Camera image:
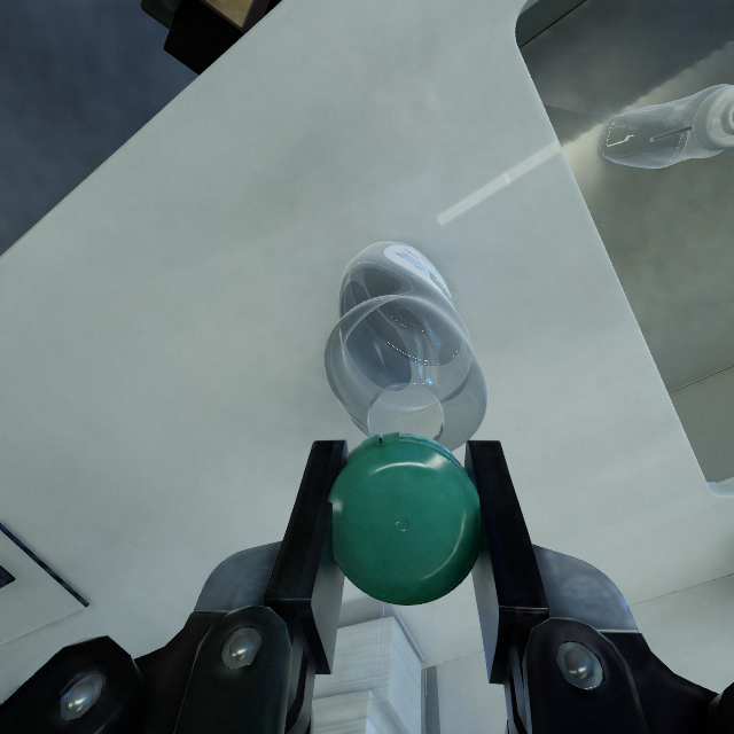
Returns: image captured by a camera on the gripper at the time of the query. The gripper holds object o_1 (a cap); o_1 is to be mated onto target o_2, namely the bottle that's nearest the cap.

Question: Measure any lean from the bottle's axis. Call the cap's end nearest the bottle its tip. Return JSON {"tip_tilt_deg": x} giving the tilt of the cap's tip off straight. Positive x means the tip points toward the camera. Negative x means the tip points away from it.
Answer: {"tip_tilt_deg": -28}
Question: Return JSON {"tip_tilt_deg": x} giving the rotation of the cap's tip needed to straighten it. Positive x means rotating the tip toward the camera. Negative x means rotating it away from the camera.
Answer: {"tip_tilt_deg": 28}
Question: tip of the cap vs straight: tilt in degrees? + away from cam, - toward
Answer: +28°
